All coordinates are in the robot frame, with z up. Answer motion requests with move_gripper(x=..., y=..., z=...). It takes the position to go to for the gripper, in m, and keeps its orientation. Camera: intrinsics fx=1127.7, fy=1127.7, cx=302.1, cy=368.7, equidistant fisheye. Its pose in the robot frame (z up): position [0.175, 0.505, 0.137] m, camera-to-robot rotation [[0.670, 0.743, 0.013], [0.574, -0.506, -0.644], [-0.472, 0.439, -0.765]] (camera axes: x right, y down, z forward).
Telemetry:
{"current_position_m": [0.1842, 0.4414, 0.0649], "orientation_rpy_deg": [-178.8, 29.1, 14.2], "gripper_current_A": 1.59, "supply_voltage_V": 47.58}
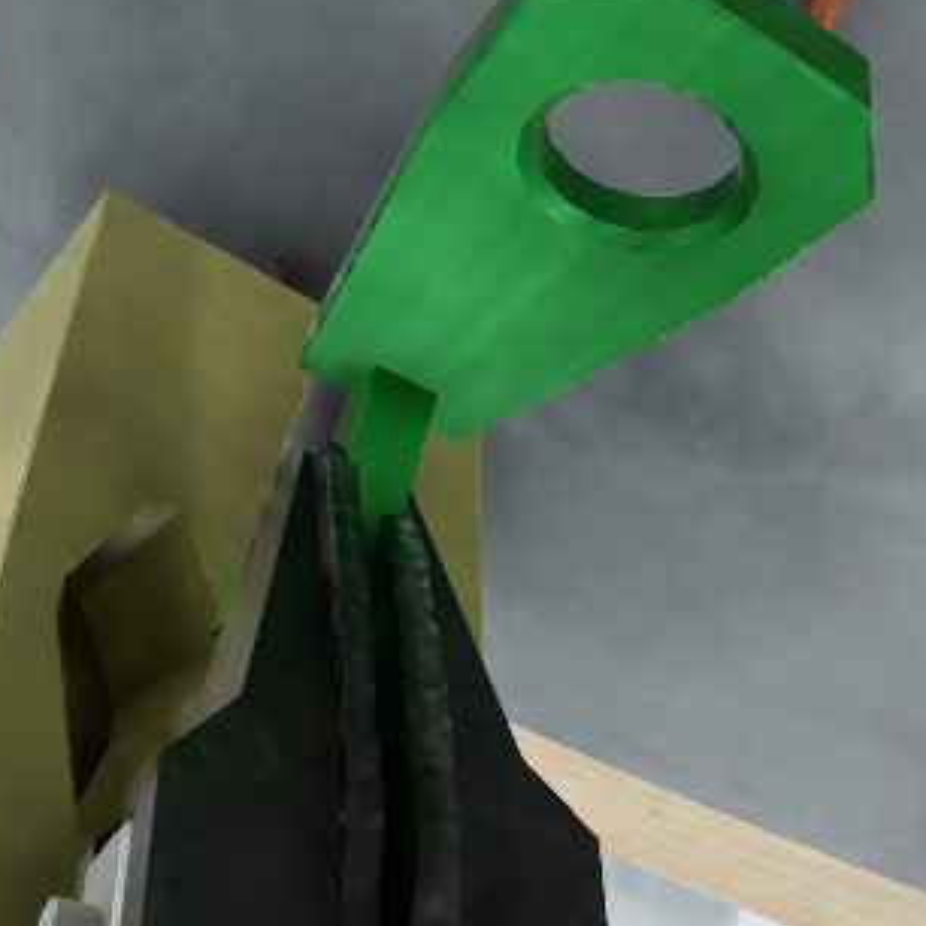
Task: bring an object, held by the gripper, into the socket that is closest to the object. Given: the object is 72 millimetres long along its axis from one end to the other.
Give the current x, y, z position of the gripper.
[0.1842, 0.4414, 0.0649]
